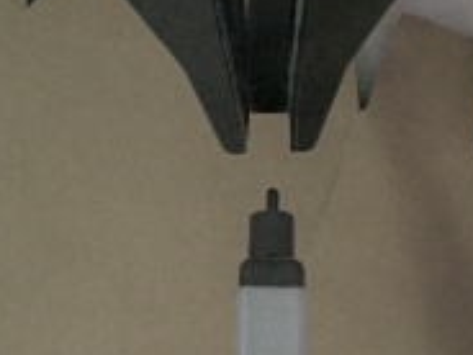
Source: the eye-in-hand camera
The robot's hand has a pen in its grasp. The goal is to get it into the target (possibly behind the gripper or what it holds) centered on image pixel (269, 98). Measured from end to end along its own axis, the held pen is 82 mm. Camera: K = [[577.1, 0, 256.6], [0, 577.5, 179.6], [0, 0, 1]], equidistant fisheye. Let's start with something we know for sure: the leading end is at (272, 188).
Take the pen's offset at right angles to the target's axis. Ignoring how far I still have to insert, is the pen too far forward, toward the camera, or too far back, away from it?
It's too far forward.

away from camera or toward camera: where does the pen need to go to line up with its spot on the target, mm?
away from camera, 6.9 mm

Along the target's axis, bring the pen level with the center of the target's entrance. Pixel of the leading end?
(273, 81)

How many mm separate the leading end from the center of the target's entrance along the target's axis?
27.6 mm

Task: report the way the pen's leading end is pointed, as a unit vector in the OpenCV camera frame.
[0.02, -0.90, 0.44]

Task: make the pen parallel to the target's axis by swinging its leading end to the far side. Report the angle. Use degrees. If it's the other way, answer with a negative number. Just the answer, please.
1

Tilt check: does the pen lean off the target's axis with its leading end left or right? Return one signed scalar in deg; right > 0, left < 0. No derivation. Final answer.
0
